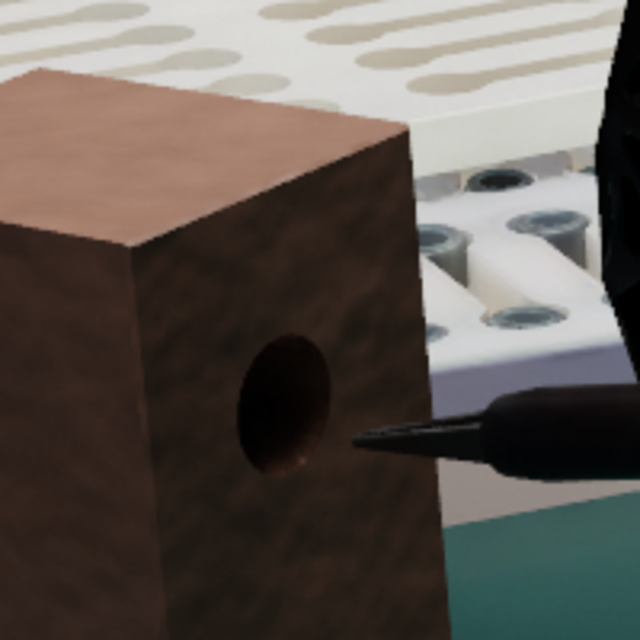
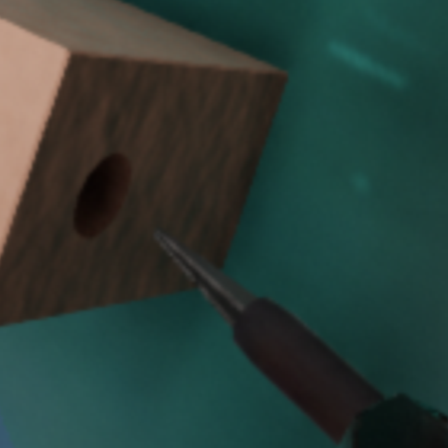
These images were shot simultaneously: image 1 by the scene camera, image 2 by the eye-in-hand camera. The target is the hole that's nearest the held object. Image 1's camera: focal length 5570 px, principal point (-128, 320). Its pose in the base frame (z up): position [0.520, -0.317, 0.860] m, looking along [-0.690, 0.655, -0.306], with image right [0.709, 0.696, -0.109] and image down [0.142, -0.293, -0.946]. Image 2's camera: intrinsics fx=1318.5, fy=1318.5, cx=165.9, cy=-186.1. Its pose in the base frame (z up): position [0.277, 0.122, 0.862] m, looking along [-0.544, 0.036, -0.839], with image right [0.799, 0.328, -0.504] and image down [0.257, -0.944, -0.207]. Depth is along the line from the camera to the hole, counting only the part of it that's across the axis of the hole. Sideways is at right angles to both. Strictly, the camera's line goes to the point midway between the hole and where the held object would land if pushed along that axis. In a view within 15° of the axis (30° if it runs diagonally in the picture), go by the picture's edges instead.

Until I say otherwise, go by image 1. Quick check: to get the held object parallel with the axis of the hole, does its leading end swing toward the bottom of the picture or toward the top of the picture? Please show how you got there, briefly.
Leading end at (356, 440)
30 mm back along its center line: (561, 433)
If it were straight, that would be at (603, 490)
The difference has a component of 47.7 px toward the top of the picture
At about 10.74 px/mm, that's 47.7 / 10.74 = 4.4 mm
Its back end leans asin(4.4 / 30) = 8° that way, so its leading end points toward the bottom of the picture
Answer: up

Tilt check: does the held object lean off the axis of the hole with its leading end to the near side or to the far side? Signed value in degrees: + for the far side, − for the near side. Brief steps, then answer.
If it were straight, the held object would be seen about 51° from end-on
It's seen about 39° from end-on
Its back end leans 51 - 39 = 12° to the near side, so its leading end points to the far side
Answer: 12

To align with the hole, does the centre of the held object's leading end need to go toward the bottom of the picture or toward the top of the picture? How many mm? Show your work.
Leading end at (356, 440), hole at (284, 405)
Gap along the axis ≈ 10.2 mm
Pushed straight in, it lands at (276, 424)
Its miss has a component of 20.0 px toward the bottom of the picture
Scale that way ≈ 10.15 px/mm
Offset = 20.0 / 10.15 = 2.0 mm
Answer: 2.0 mm up

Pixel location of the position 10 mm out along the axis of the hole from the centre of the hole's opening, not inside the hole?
(362, 421)

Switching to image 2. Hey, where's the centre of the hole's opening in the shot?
(103, 195)

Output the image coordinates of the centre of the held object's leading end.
(156, 230)

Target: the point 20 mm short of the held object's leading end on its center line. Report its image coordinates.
(240, 308)

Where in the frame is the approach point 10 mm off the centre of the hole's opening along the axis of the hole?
(153, 222)

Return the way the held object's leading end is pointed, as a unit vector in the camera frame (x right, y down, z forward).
[-0.61, -0.33, 0.72]

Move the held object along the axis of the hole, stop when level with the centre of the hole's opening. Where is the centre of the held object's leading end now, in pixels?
(105, 203)
